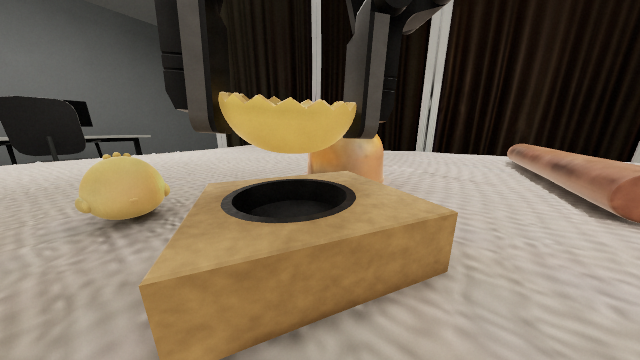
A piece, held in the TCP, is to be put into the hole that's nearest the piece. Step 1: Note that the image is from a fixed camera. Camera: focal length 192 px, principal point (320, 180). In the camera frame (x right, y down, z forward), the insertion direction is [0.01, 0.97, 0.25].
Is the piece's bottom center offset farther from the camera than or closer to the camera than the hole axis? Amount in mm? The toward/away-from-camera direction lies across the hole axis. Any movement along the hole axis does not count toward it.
farther, 0.7 mm
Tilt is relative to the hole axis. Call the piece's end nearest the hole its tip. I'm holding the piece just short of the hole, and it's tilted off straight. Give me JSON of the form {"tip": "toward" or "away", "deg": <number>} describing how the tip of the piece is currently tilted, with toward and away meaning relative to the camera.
{"tip": "away", "deg": 9}
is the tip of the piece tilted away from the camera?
yes
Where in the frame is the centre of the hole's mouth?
(291, 193)
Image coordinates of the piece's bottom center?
(290, 148)
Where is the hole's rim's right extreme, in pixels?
(344, 190)
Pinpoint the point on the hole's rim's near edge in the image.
(292, 217)
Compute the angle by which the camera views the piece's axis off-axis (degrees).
76 degrees
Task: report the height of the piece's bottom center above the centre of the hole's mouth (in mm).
18.8 mm
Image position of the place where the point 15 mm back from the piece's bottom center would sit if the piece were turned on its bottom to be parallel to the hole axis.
(288, 108)
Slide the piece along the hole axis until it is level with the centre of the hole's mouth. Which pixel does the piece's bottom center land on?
(292, 193)
